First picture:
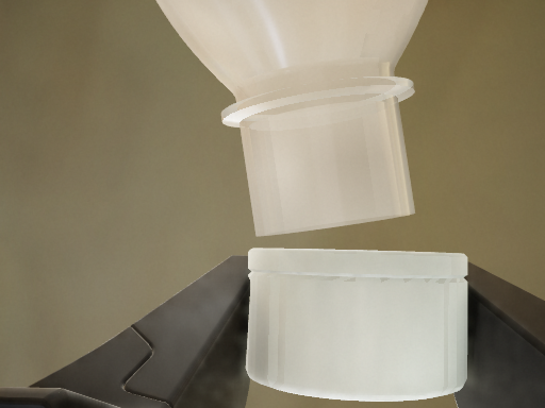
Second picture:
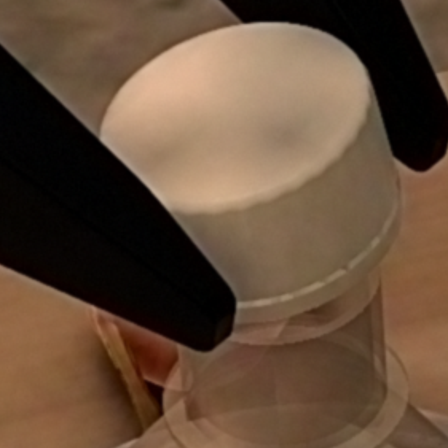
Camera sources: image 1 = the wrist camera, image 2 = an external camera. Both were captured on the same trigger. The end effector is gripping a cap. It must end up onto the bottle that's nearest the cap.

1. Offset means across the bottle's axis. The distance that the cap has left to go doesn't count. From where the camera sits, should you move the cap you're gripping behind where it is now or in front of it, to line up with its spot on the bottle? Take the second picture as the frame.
In front
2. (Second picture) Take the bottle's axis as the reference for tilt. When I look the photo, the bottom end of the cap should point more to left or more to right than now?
left
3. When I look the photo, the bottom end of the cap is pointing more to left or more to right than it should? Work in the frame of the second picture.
right
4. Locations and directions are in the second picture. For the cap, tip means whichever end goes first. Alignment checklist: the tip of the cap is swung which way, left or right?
right
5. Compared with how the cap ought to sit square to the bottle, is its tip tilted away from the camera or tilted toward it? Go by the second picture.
Away from the camera
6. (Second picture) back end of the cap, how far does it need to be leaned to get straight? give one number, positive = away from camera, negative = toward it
+3.5°
